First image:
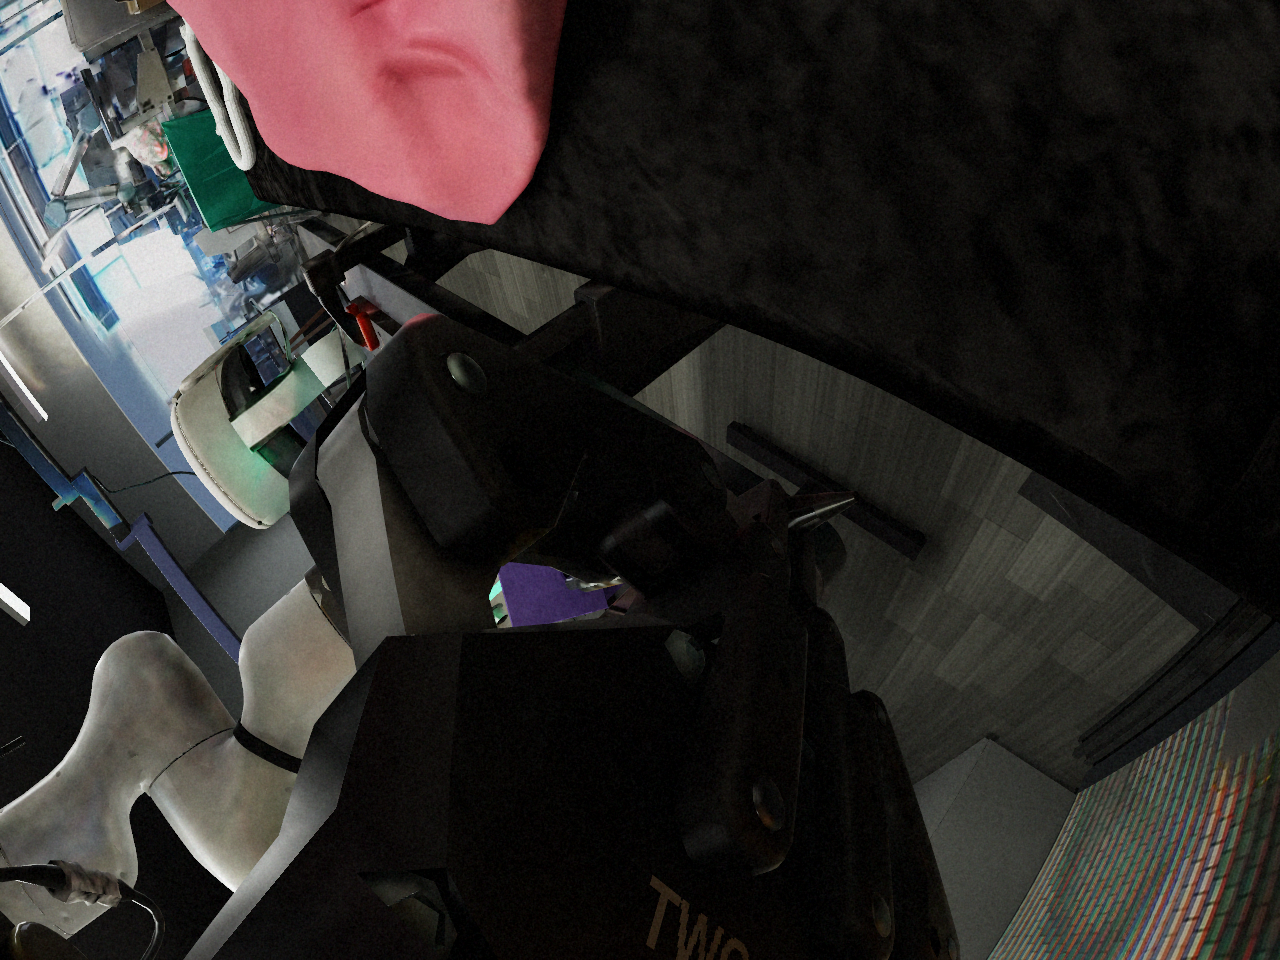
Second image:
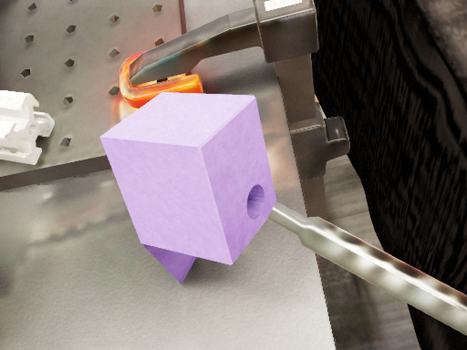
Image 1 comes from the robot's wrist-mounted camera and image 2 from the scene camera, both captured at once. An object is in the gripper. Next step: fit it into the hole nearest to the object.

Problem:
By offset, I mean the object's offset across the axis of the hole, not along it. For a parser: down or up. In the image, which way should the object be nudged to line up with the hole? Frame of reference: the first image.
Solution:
up
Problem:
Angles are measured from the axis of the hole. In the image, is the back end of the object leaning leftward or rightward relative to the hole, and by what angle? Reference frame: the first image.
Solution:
Rightward, 25°
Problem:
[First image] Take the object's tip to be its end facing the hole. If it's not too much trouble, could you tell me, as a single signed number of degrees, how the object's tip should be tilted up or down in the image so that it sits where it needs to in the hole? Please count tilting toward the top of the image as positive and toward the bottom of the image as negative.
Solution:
+9°
